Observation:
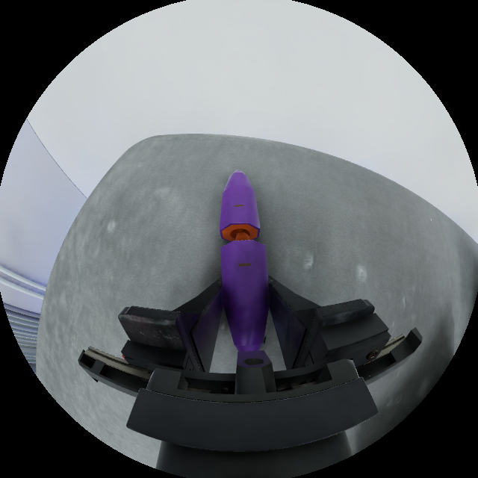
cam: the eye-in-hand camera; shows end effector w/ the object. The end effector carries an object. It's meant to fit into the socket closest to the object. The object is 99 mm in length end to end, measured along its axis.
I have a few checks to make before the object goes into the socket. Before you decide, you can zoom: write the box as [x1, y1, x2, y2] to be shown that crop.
[190, 210, 290, 310]
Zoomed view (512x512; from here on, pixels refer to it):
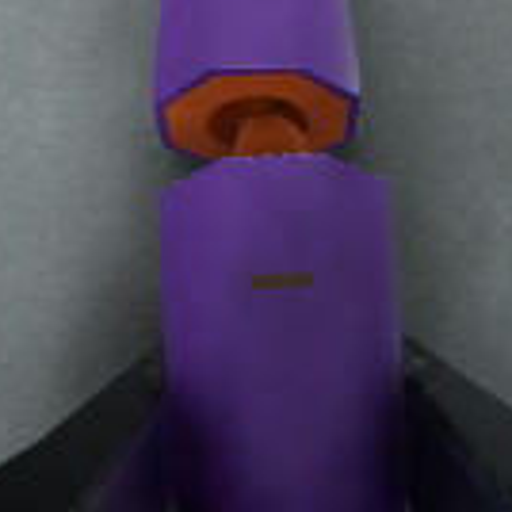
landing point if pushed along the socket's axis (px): [268, 109]
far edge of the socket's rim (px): [258, 146]
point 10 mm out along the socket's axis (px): [259, 176]
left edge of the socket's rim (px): [207, 124]
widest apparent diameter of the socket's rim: 98 px
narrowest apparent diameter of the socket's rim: 48 px
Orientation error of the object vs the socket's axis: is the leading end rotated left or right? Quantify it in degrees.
1° left
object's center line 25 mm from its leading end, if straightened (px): [273, 266]
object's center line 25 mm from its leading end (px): [277, 266]
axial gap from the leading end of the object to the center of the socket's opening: 2.2 mm
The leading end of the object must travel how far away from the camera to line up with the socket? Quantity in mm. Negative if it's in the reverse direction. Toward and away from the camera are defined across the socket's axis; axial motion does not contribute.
4.5
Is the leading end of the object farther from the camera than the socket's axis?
no
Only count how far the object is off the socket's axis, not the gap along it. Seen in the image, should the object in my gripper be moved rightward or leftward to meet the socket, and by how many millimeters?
Leftward, 1.8 mm
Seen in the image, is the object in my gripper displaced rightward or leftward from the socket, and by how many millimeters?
Rightward, 1.8 mm
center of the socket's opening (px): [257, 123]
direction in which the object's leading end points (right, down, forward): [-0.04, -0.88, 0.47]
